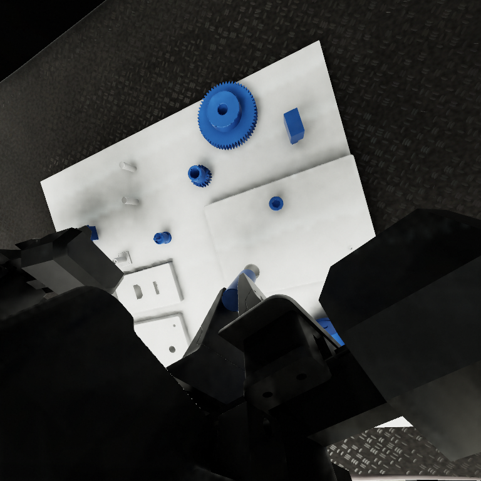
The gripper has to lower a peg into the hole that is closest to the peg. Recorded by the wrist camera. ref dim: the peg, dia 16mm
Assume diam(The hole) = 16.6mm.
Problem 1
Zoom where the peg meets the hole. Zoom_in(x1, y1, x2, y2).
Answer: zoom_in(200, 230, 300, 330)
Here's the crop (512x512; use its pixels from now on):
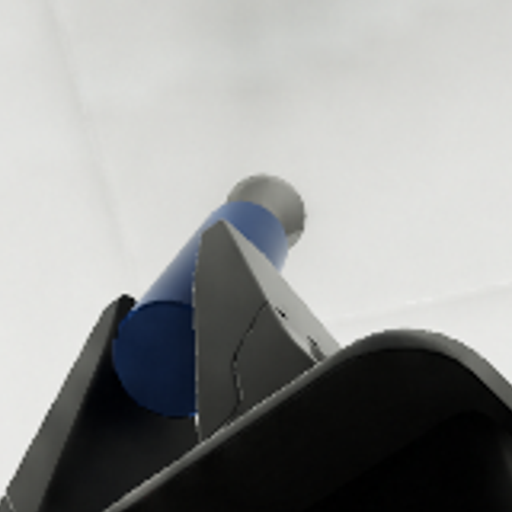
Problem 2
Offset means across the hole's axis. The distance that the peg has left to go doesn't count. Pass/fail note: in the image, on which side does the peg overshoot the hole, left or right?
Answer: Right
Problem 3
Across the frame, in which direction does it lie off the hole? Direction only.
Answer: right
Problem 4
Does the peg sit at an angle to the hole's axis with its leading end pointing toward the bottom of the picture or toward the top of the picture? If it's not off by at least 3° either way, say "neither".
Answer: neither
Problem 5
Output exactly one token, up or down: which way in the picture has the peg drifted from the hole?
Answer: up
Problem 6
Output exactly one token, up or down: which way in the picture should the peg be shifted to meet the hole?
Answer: down
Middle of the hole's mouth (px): [264, 214]
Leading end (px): [243, 244]
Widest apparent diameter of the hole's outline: 84 px
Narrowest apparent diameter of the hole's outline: 78 px
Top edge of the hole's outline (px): [264, 174]
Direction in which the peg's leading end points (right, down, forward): [0.23, -0.12, 0.97]
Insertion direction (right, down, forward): [0.23, -0.10, 0.97]
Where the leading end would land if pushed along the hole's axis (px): [270, 206]
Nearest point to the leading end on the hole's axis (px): [236, 254]
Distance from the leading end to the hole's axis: 2.2 mm
